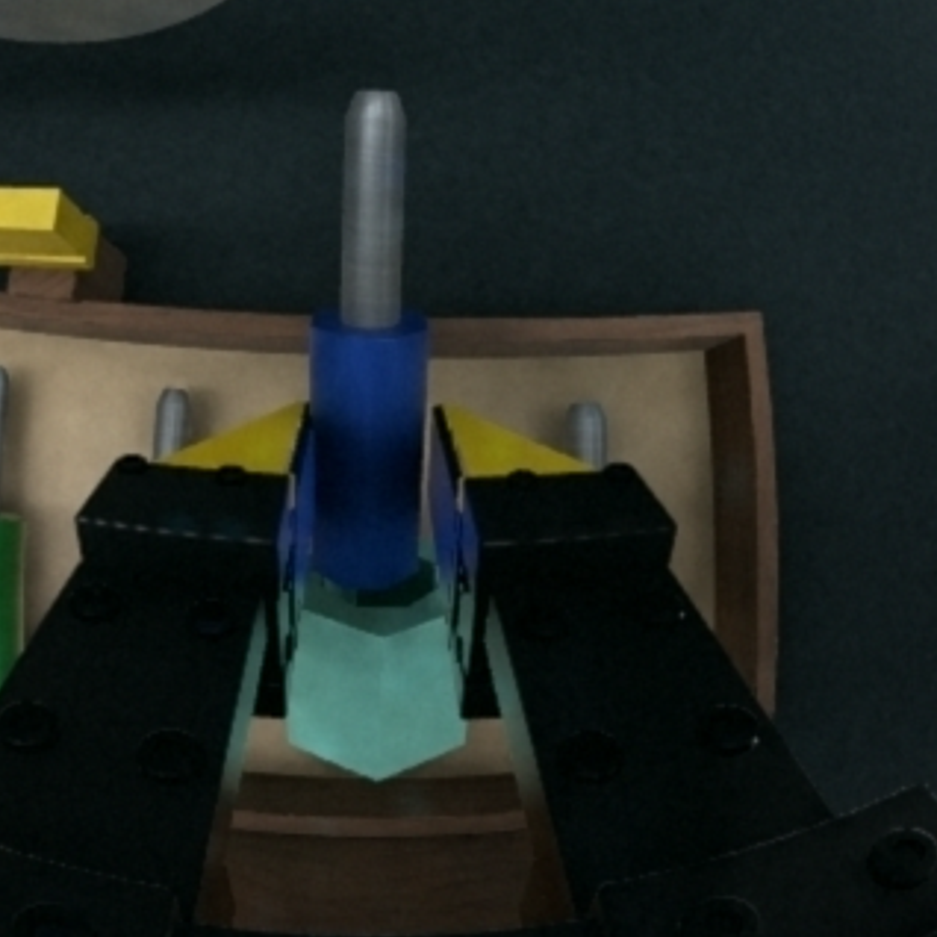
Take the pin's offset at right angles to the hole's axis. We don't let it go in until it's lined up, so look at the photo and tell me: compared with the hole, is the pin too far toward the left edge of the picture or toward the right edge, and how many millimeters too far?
Toward the left edge, 2.8 mm
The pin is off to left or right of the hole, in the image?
Left
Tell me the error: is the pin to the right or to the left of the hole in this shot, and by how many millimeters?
To the left, 2.8 millimeters
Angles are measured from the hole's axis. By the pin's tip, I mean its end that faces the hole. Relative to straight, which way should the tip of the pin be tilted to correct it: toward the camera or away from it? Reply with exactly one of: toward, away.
toward
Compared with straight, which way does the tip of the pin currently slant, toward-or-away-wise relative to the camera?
Away from the camera
